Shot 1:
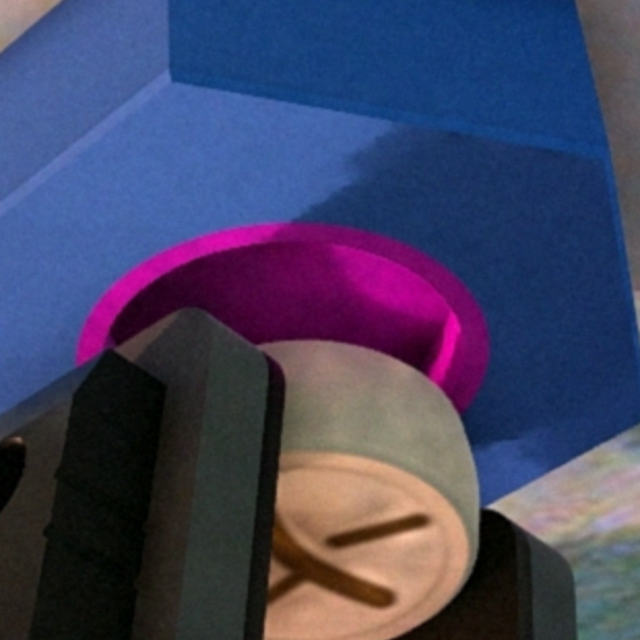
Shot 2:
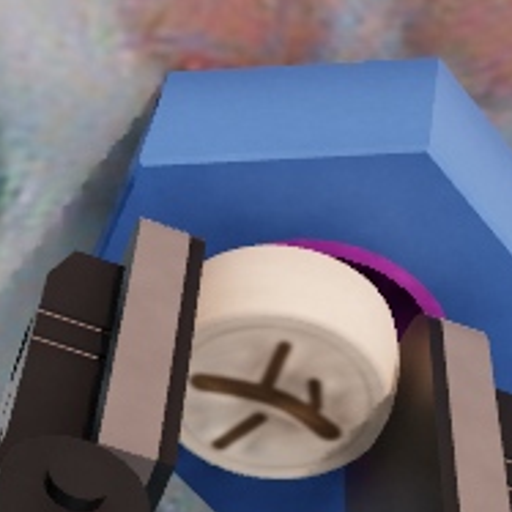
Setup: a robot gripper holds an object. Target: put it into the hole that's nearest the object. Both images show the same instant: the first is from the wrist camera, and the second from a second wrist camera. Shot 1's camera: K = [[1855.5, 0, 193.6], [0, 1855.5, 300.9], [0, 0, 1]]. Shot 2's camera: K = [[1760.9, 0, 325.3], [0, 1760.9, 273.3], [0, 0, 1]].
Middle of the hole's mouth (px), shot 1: (282, 365)
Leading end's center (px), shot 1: (299, 450)
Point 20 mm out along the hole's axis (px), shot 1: (296, 601)
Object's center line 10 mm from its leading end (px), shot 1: (304, 558)
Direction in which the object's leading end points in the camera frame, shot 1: [0.00, -0.70, 0.71]
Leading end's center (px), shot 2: (279, 331)
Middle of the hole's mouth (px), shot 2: (315, 352)
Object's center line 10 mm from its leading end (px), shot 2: (271, 399)
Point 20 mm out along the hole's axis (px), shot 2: (293, 482)
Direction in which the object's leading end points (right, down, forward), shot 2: [0.06, -0.65, 0.75]
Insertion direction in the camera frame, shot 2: [0.10, -0.60, 0.79]
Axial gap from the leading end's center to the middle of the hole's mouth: 3.2 mm
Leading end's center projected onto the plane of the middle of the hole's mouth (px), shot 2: (282, 312)
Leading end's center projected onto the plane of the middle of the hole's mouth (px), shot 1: (297, 416)
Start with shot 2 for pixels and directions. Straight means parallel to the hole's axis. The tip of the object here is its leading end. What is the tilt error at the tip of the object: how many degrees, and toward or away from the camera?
3° toward the camera
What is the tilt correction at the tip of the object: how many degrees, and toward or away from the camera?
3° away from the camera
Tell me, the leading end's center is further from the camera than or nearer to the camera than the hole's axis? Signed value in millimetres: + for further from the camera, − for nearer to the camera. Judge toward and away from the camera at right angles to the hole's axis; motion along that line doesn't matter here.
-4.6
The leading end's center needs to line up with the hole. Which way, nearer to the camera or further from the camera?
Further
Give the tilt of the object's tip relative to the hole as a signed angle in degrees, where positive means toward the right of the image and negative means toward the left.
-3°
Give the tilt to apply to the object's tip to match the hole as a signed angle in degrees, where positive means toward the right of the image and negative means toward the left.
+3°
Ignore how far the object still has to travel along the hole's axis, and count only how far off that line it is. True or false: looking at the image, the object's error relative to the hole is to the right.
False
